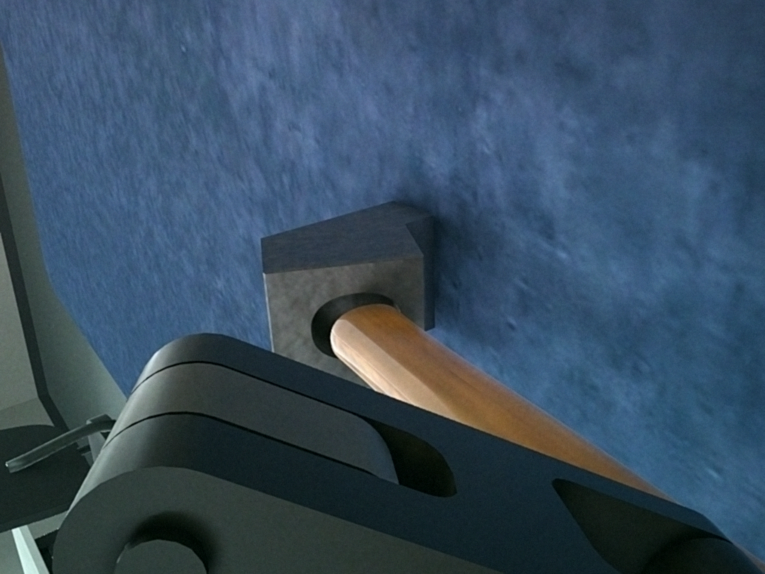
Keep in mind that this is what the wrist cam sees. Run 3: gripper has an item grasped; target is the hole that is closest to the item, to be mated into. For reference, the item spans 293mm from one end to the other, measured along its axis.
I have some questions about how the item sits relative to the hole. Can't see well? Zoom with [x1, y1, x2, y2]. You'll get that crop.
[250, 210, 550, 510]
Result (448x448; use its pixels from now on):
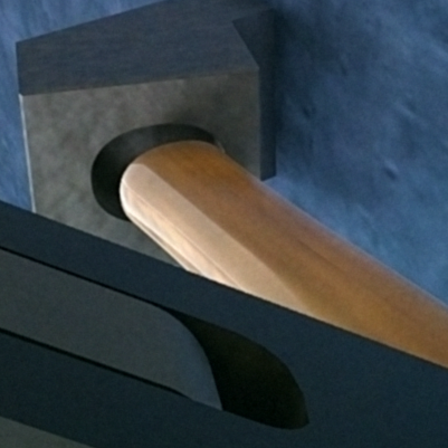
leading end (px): (174, 182)
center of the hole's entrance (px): (159, 173)
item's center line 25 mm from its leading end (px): (212, 214)
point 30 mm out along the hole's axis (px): (179, 237)
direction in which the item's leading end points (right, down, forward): [-0.34, -0.22, 0.91]
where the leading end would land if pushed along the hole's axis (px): (170, 172)
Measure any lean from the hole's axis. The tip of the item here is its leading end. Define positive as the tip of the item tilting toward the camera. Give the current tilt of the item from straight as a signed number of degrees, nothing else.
-7
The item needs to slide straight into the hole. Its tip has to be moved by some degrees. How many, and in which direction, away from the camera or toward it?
7 degrees, toward the camera.
